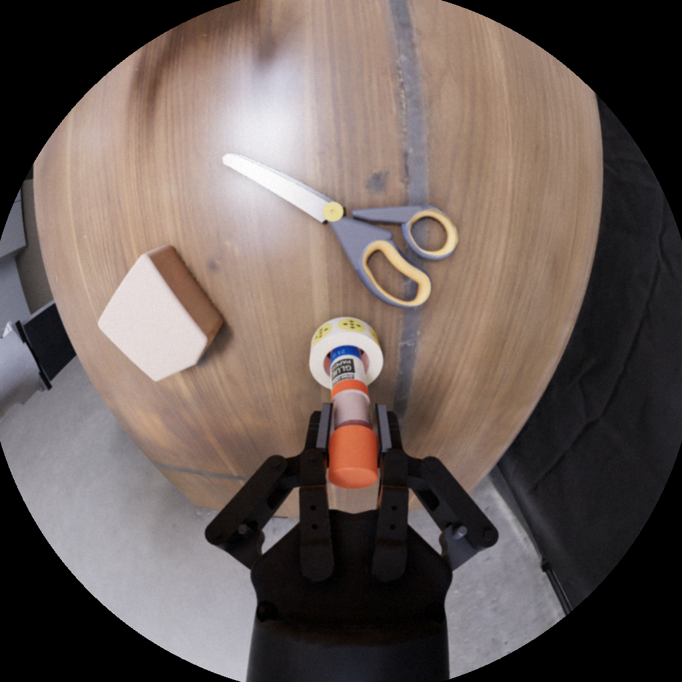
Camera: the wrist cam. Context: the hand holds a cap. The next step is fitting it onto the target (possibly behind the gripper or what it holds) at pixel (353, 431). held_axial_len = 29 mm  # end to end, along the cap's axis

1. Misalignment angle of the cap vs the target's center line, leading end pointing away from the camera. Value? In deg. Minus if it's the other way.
0

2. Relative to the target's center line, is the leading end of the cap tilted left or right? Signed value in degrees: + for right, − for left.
+5

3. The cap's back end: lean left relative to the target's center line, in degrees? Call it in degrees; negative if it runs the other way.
+5

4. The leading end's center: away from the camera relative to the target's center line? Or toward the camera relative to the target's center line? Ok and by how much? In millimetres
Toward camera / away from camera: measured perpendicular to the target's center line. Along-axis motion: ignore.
1.7 mm toward

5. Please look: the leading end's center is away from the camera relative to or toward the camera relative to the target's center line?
toward
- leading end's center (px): (353, 438)
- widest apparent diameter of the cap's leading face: 45 px
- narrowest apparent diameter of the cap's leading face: 25 px
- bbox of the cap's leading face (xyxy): [331, 424, 375, 450]
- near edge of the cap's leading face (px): (352, 424)
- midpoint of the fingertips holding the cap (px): (353, 419)
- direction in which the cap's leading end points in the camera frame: [0.04, -0.53, 0.85]
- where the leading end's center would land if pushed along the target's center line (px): (352, 429)
